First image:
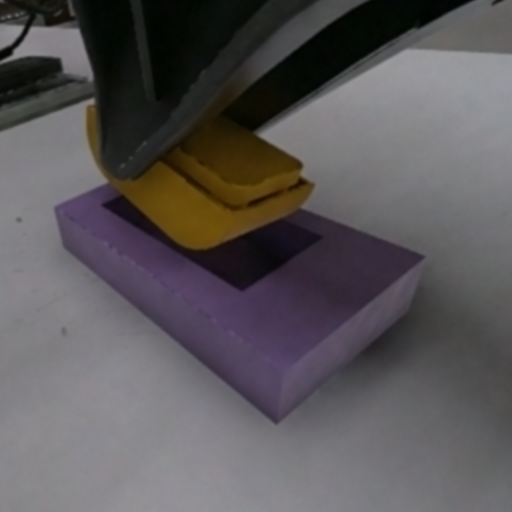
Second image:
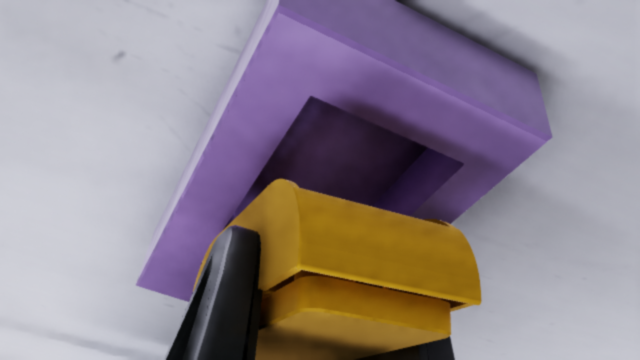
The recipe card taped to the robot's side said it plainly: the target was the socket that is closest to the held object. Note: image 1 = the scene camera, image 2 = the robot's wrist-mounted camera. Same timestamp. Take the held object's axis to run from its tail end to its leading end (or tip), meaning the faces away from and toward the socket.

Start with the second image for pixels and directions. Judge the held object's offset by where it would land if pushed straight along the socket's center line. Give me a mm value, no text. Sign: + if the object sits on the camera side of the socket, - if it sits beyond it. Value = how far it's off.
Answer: 7.0

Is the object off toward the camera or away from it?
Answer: toward

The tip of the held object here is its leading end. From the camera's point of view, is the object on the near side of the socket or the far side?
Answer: The near side.

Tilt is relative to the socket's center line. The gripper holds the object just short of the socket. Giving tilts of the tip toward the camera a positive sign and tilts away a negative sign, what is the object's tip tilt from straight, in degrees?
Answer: +16°

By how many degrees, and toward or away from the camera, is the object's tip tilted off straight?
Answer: 16 degrees, toward the camera.

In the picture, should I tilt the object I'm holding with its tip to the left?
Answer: No

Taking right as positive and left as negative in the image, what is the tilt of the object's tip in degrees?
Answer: -3°
